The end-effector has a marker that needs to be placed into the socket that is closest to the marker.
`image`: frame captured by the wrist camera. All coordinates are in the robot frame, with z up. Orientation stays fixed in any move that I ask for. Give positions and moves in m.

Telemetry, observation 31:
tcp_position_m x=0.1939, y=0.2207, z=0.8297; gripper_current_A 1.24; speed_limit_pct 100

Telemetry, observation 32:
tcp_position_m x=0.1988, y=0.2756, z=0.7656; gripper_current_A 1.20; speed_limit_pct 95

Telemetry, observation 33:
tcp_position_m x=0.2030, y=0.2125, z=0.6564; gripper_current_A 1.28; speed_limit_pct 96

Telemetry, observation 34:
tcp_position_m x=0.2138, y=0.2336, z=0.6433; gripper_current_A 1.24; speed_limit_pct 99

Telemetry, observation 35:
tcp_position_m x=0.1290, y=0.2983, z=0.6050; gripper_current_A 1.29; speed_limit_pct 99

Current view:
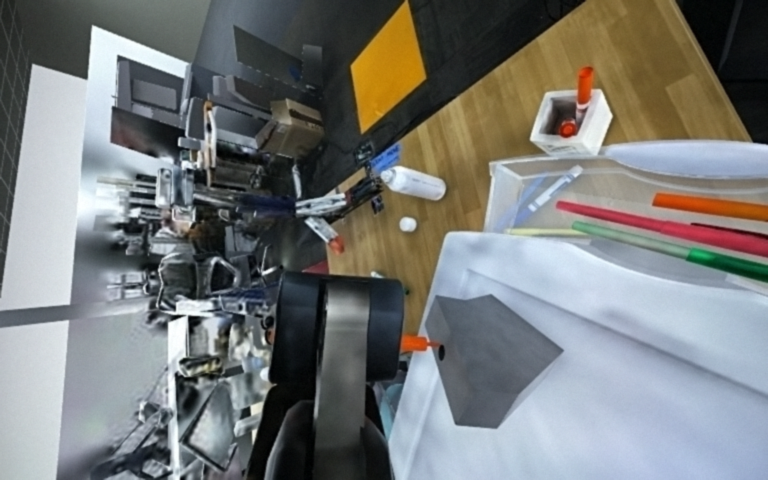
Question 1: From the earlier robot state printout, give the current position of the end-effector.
x=0.1290, y=0.2983, z=0.6050
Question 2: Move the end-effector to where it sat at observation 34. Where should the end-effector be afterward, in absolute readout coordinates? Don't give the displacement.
x=0.2138, y=0.2336, z=0.6433
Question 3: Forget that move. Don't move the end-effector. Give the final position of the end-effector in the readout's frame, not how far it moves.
x=0.1290, y=0.2983, z=0.6050
